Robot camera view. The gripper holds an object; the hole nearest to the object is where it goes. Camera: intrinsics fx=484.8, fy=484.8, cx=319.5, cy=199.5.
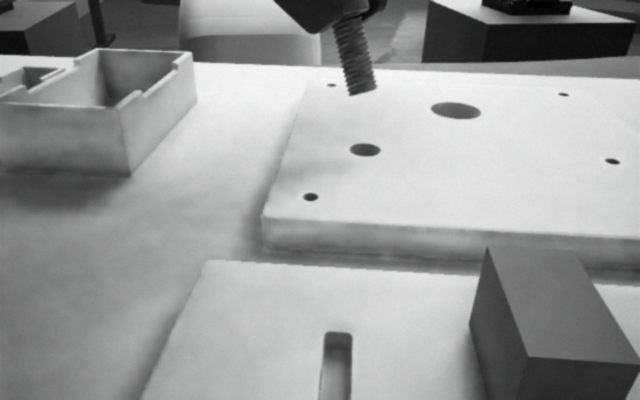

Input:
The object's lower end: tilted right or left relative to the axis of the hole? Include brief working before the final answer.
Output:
Lower end at [363, 92]
20 mm back along its center line: [345, 15]
If it were straight, that would be at [368, 13]
The difference has a component of 23.6 px left
At about 3.95 px/mm, that's 23.6 / 3.95 = 6.0 mm
Its rear end leans asin(6.0 / 20) = 17° that way, so its lower end points right
So: right
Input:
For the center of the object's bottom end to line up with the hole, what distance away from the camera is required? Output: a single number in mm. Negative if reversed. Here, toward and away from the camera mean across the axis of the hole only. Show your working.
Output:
Lower end at [363, 92], hole at [365, 149]
Gap along the axis ≈ 17.4 mm
Pushed straight in, it lands at [359, 151]
Its miss has a component of 2.1 px closer to the camera
Scale that way ≈ 1.43 px/mm
Offset = 2.1 / 1.43 = 1.5 mm
So: +1.5
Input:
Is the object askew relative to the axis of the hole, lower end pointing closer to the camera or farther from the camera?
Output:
closer
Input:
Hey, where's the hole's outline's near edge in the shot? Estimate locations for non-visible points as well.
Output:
[364, 156]
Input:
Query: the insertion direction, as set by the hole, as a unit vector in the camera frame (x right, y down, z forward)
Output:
[-0.02, 0.86, 0.50]
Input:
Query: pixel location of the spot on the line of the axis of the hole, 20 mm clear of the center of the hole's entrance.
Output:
[369, 81]
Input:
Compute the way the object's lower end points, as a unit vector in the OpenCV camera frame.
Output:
[0.26, 0.93, 0.25]
